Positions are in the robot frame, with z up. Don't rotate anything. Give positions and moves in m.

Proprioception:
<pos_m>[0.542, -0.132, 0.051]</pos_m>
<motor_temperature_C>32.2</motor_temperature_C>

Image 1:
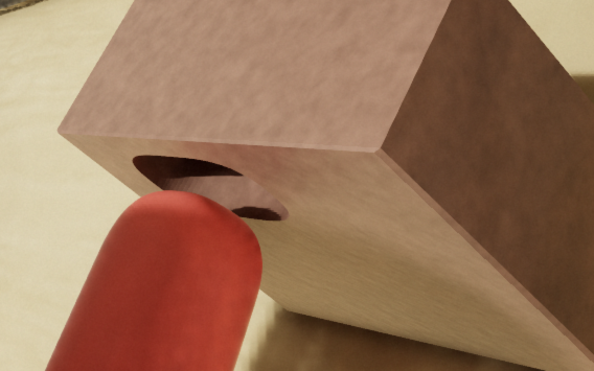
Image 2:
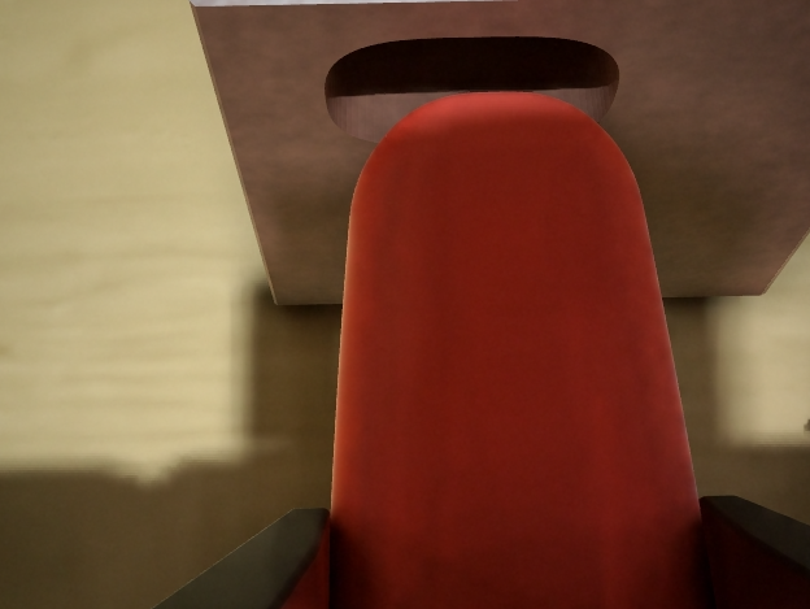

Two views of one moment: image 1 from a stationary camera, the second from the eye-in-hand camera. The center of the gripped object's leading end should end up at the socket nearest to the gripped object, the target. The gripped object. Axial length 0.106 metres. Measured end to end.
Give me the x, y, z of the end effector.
[0.542, -0.132, 0.051]
